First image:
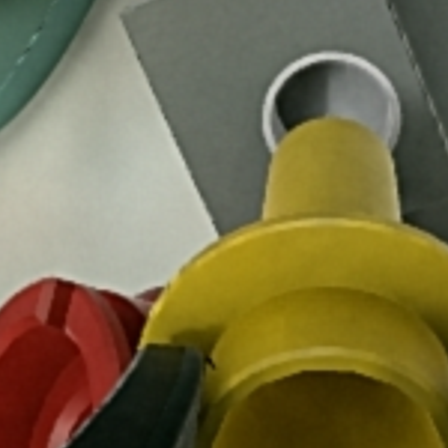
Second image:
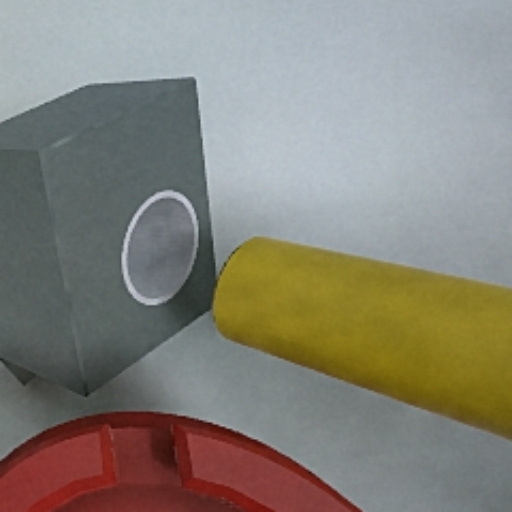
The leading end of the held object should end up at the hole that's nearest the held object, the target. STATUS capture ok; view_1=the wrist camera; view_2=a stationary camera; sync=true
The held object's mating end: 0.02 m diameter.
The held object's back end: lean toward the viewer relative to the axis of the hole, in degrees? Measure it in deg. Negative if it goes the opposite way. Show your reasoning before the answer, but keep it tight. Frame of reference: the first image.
If it were straight, the held object would be seen about 18° from end-on
It's seen about 22° from end-on
Its back end leans 22 - 18 = 4° away from the viewer, so its leading end points toward the viewer
Final answer: -4
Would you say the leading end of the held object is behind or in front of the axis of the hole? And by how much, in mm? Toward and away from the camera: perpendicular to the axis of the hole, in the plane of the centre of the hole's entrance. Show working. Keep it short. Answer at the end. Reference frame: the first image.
The first image: leading end at [332, 174], hole at [331, 119]
The second image: leading end at [244, 287], hole at [161, 248]
Let g be the gap along the axis, d the offset away from the first image's camera, and s the offset to the right in the first image
s ≈ 0.2 mm
In the first image it looks 8.8 mm out along the axis: 0.27 g + 0.96 d = 8.8
In the second image it looks 14.6 mm out along the axis: 0.83 g + 0.08 d + 0.55 s = 14.6
Solving: g = 17.0 mm, d = 4.4 mm
Final answer: Behind, 4.4 mm
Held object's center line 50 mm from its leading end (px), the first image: [329, 328]
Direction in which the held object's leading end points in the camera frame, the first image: [0.00, -0.19, 0.98]
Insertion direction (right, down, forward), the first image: [0.00, -0.13, 0.99]
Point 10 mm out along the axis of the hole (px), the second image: [209, 257]
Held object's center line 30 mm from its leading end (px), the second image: [459, 348]
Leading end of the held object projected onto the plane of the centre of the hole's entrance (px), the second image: [159, 269]
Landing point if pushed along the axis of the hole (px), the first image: [332, 143]
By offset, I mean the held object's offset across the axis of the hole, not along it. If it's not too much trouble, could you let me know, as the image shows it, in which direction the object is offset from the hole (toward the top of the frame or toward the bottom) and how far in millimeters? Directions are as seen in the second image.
Toward the bottom of the frame, 4.3 mm
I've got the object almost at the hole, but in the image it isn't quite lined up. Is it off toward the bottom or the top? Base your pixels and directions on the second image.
bottom
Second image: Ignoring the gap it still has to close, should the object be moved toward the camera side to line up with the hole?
Yes
